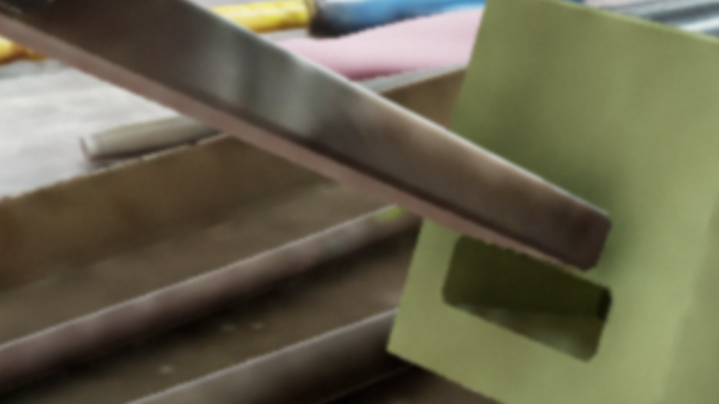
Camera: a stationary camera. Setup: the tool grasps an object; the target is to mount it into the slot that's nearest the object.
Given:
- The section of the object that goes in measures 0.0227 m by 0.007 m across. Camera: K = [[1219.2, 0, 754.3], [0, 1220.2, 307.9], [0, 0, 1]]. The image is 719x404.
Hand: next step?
Tilt the object's back end 11 deg toward the bottom of the picture and 9 deg nearer to the camera, pivoting on its leading end. Turn it 3 deg clockwise, as seen from its back end. Shift the object 8.2 mm toward the bottom of the picture and 2.2 mm further from the camera. Then slide it straight in.
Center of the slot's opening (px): [523, 295]
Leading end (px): [540, 227]
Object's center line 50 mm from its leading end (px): [129, 37]
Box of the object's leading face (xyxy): [472, 184, 615, 275]
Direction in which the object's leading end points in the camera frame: [0.56, 0.27, 0.78]
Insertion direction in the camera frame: [0.46, 0.07, 0.88]
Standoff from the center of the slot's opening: 1.6 mm
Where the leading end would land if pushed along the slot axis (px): [548, 229]
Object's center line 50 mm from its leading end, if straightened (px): [155, 150]
